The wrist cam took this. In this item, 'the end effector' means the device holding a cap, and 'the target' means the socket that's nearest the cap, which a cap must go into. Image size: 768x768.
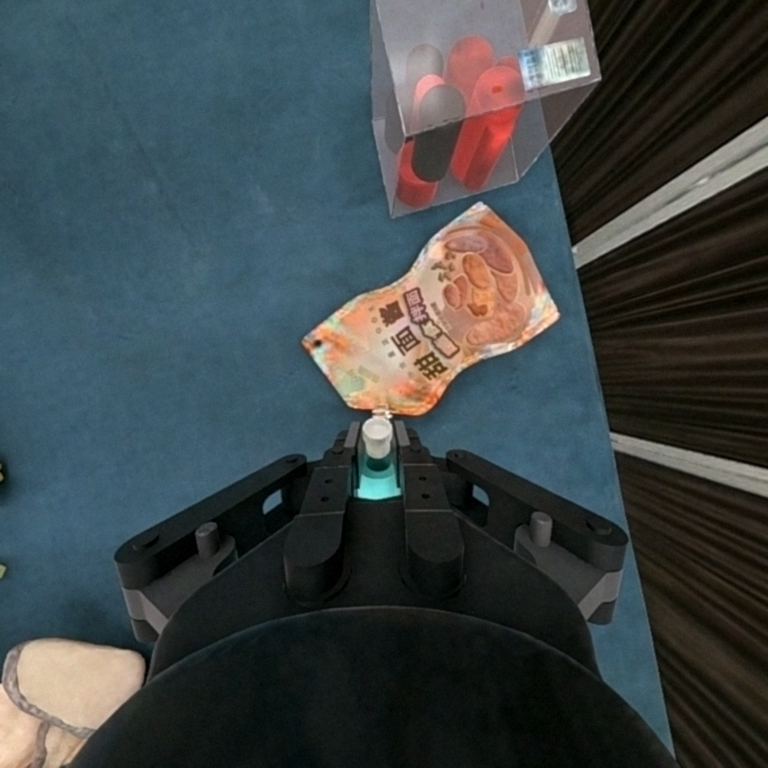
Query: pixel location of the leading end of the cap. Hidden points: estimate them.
(378, 448)
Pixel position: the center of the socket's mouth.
(378, 462)
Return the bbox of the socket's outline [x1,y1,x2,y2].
[366, 454, 390, 471]
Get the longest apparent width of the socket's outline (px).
25
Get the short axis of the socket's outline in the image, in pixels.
17
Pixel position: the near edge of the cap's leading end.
(378, 458)
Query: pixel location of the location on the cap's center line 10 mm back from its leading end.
(377, 438)
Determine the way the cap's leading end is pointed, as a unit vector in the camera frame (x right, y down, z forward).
[0.01, 0.78, 0.62]
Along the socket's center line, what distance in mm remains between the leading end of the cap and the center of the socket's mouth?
8 mm
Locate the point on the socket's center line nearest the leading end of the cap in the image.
(378, 452)
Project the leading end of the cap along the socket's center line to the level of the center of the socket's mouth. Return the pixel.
(378, 459)
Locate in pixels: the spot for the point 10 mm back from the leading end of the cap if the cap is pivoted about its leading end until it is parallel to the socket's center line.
(377, 435)
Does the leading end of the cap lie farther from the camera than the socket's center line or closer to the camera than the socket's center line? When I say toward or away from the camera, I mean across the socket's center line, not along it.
farther
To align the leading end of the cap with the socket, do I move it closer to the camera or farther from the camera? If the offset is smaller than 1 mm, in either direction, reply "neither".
closer
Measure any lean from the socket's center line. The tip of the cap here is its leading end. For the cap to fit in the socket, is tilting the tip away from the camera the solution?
No
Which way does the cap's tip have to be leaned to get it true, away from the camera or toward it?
Toward
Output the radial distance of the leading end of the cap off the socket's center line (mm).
3
